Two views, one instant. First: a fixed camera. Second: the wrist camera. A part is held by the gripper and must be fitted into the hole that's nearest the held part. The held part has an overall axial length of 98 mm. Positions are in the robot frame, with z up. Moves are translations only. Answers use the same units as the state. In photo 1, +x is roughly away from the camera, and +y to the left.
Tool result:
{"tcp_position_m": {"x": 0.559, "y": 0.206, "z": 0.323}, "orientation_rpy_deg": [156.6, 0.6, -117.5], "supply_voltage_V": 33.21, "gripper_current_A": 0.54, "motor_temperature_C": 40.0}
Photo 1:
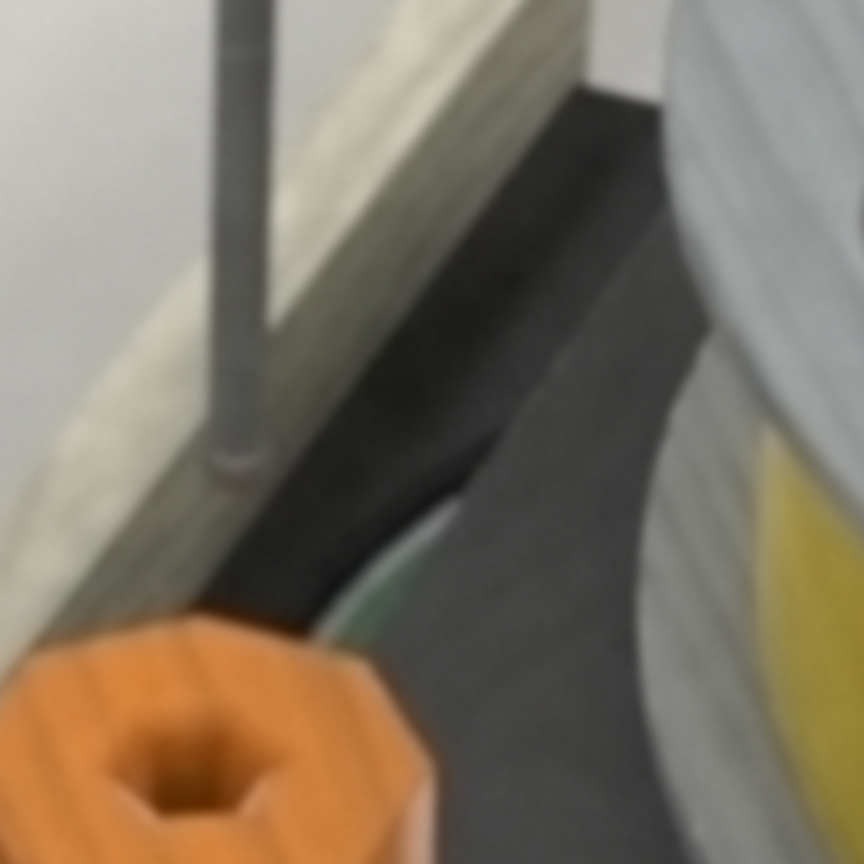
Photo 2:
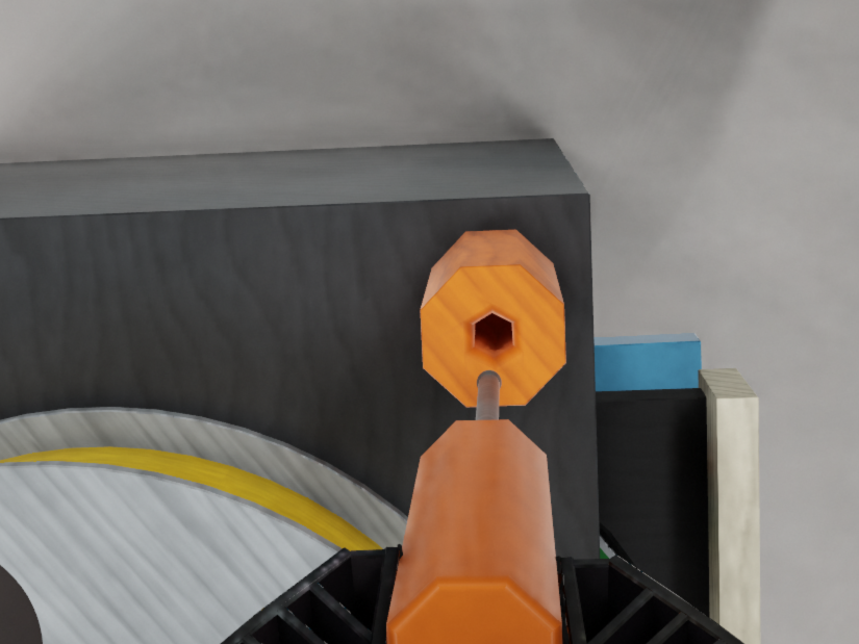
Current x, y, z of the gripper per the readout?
{"x": 0.559, "y": 0.206, "z": 0.323}
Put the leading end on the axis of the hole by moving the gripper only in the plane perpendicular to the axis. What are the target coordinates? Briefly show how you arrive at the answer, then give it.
Now at {"x": 0.559, "y": 0.206, "z": 0.323}
Move by {"x": -0.003, "y": 0.002, "z": 0.000}
x: 0.559 - 0.003 = 0.556
y: 0.206 + 0.002 = 0.208
z: 0.323 + 0.000 = 0.323
Answer: {"x": 0.556, "y": 0.208, "z": 0.323}
